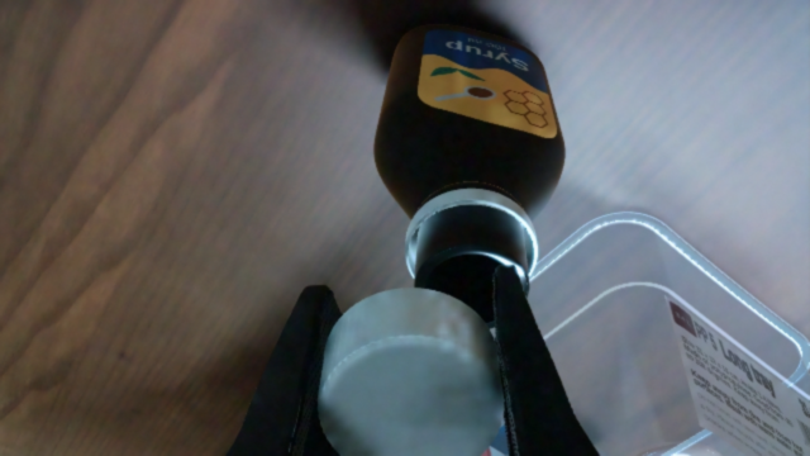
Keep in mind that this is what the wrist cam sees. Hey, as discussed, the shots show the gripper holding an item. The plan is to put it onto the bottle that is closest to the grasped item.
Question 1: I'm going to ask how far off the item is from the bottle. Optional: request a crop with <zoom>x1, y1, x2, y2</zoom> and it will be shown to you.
<zoom>150, 46, 560, 456</zoom>
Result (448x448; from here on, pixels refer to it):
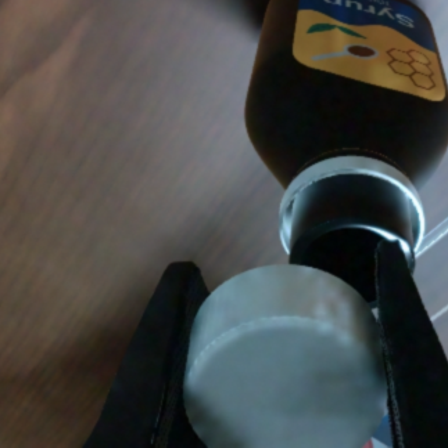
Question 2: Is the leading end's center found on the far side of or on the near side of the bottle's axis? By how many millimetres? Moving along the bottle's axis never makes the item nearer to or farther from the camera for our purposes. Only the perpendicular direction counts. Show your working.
Leading end at [285, 346], bottle at [351, 267]
Gap along the axis ≈ 29.1 mm
Pushed straight on, it lands at [293, 234]
Its miss has a component of 31.3 px to the near side
Scale that way ≈ 4.02 px/mm
Offset = 31.3 / 4.02 = 7.8 mm
Final answer: 7.8 mm to the near side
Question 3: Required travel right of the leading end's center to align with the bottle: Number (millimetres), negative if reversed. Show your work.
Leading end at [285, 346], bottle at [351, 267]
Gap along the axis ≈ 29.1 mm
Pushed straight on, it lands at [293, 234]
Its miss has a component of 59.0 px left
Scale that way ≈ 5.2 px/mm
Offset = 59.0 / 5.2 = 11.3 mm
Final answer: 11.3
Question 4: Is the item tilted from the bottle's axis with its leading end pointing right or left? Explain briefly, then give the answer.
Leading end at [285, 346]
10 mm back along its center line: [285, 385]
If it were straight, that would be at [281, 394]
The difference has a component of 3.6 px right
At about 6.65 px/mm, that's 3.6 / 6.65 = 0.5 mm
Its rear end leans asin(0.5 / 10) = 3° that way, so its leading end points left
Final answer: Left
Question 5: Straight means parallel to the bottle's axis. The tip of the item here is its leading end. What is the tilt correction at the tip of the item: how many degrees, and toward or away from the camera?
10° toward the camera
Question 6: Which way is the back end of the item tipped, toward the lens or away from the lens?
Toward the lens
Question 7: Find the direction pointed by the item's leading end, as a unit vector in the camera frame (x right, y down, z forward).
[0.01, -0.43, 0.90]
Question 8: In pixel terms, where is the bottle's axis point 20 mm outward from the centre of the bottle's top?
[353, 341]
